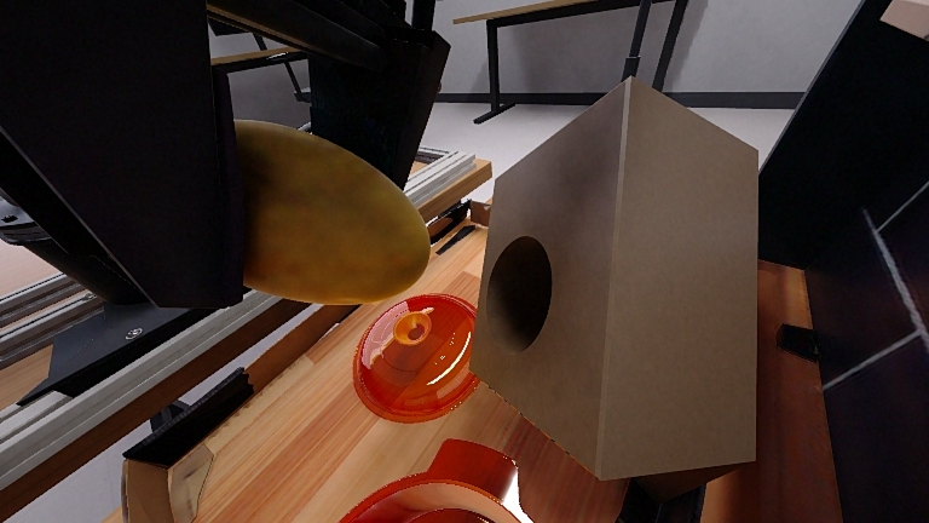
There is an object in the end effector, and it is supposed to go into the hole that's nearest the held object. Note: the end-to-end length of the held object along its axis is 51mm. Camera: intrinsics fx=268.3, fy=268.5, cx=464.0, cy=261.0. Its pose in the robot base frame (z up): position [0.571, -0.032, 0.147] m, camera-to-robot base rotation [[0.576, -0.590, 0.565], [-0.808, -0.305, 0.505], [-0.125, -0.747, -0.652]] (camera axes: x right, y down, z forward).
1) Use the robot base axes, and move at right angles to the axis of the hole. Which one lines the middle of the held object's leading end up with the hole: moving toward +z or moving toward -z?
-z
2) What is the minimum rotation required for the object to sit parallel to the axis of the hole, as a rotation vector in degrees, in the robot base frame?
[-7, -8, 2]
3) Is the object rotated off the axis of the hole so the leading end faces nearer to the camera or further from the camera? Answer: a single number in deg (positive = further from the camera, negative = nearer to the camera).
5
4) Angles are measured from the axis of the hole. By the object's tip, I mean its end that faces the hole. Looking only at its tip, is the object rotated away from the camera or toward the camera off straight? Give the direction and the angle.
Away from the camera, 5°
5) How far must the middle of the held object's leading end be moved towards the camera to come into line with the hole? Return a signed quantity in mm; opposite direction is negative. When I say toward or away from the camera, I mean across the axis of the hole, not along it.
-3
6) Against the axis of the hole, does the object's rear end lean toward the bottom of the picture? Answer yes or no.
no
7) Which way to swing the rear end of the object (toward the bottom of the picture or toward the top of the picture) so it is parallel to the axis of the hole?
down
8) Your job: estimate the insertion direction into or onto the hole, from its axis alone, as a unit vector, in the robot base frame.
[0.62, -0.63, -0.47]
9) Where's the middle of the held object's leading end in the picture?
(425, 264)
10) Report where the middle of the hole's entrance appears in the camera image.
(512, 292)
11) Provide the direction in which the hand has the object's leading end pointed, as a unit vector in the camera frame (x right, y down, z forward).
[0.85, 0.35, 0.40]
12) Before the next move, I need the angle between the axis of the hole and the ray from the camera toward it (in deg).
59
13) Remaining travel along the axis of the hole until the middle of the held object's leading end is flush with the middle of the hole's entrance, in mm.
28 mm
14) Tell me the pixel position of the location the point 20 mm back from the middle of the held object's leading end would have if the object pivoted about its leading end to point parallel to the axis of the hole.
(340, 249)
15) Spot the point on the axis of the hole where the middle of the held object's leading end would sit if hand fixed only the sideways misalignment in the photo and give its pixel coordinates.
(420, 277)
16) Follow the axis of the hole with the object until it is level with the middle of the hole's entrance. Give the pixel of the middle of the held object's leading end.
(520, 282)
